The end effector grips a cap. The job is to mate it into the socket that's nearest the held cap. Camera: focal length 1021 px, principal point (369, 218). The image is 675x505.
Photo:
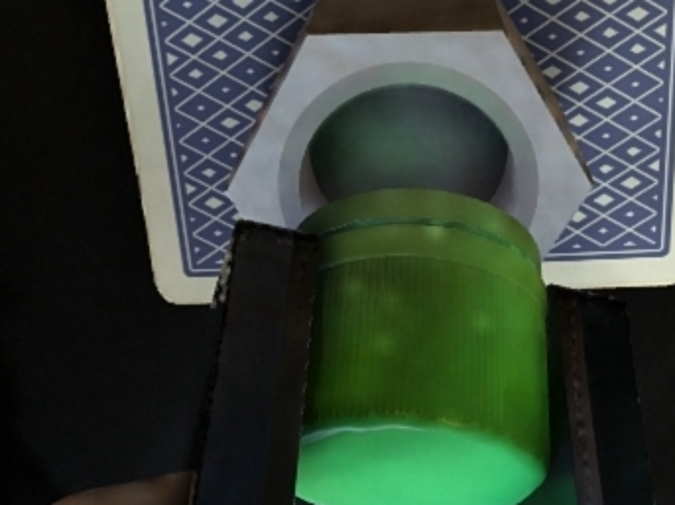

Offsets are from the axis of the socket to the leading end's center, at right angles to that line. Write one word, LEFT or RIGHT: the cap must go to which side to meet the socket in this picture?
LEFT

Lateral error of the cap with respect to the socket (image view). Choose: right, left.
Right

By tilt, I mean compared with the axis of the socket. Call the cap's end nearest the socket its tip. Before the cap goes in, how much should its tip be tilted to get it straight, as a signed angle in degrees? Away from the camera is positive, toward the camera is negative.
+32.2°

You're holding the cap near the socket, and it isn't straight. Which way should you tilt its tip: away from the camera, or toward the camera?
away

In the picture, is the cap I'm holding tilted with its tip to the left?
No

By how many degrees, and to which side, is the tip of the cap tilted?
1.7° to the right

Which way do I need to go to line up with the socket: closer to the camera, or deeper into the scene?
Deeper into the scene.
